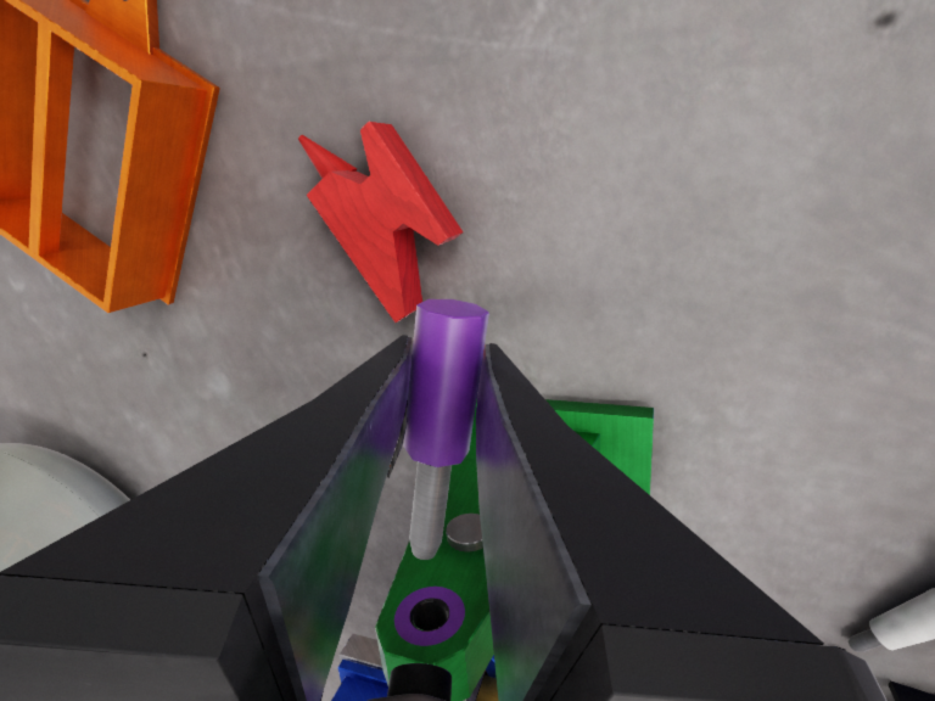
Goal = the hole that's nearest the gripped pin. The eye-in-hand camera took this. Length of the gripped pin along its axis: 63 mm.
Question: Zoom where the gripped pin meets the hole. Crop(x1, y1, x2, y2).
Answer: crop(270, 390, 550, 670)
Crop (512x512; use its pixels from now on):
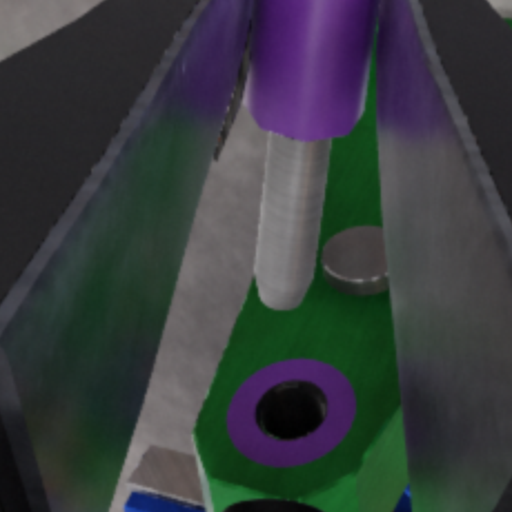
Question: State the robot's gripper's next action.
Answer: Tilt the gripped pin's rear end 12 degrees left and 3 degrees away from the camera, pivoting on its leading end. Move the gripped pin 0.9 mm left and 2.7 mm toward the camera. Then push it straight in.
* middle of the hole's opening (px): [291, 409]
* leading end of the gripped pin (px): [281, 296]
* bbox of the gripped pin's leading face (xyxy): [256, 279, 305, 314]
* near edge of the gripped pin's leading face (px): [283, 314]
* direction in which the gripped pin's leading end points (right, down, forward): [-0.13, 0.94, 0.32]
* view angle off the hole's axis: 44 degrees
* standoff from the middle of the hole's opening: 17.0 mm
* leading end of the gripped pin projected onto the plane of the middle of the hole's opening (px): [295, 393]
